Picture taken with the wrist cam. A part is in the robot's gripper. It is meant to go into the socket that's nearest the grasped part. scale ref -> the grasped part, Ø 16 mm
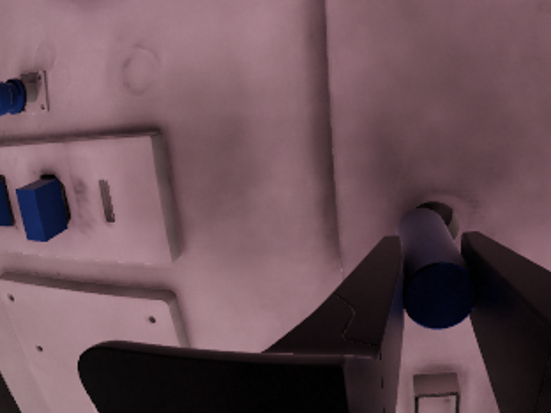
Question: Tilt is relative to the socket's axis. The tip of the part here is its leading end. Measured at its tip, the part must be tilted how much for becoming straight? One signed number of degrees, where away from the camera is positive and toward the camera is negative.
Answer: -6°

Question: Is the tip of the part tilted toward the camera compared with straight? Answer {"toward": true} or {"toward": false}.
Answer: {"toward": false}

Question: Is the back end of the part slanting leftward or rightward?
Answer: It slants rightward.

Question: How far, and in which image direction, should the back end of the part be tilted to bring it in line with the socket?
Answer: 2° to the left
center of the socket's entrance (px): (432, 227)
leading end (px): (420, 231)
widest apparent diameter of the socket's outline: 53 px
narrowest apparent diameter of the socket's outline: 49 px
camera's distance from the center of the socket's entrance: 14.4 cm
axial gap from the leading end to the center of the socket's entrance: 2.2 mm
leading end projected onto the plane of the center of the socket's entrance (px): (420, 229)
